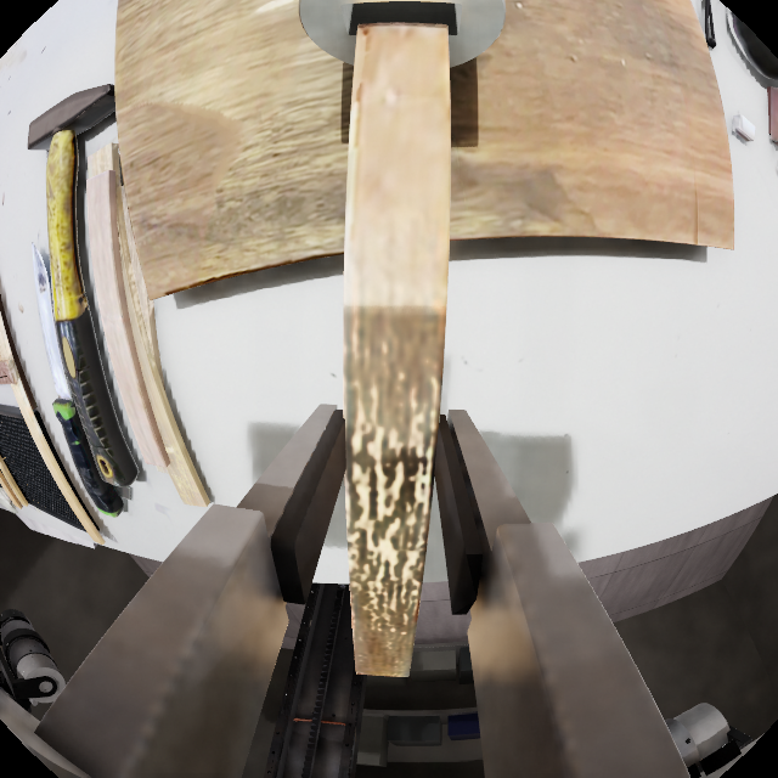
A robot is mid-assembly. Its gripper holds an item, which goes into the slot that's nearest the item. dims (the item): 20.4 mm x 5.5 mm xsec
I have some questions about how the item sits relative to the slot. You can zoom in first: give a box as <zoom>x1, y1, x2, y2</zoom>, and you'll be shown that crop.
<zoom>270, 0, 640, 370</zoom>
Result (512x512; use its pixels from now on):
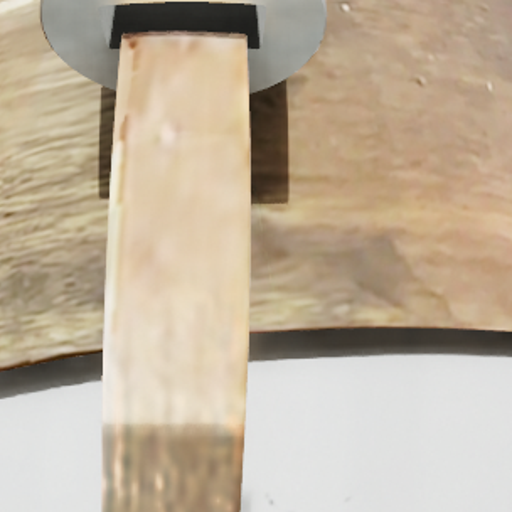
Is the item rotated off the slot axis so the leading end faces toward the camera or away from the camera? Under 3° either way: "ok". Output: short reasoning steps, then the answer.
Leading end at (184, 39)
50 mm back along its center line: (177, 295)
If it were straight, that would be at (176, 286)
The difference has a component of 11.3 px away from the camera
At about 2.24 px/mm, that's 11.3 / 2.24 = 5.0 mm
Its tail end leans asin(5.0 / 50) = 6° that way, so its leading end points toward the camera
Final answer: Toward
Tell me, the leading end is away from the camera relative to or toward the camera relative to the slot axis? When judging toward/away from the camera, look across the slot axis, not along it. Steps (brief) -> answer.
Leading end at (184, 39), slot at (183, 24)
Gap along the axis ≈ 0.4 mm
Pushed straight in, it lands at (184, 38)
Its miss has a component of 13.8 px away from the camera
Scale that way ≈ 3.84 px/mm
Offset = 13.8 / 3.84 = 3.6 mm
Final answer: Away
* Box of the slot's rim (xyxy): [97, 5, 267, 49]
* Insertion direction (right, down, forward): [0.03, -0.98, -0.18]
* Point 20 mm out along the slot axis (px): (180, 102)
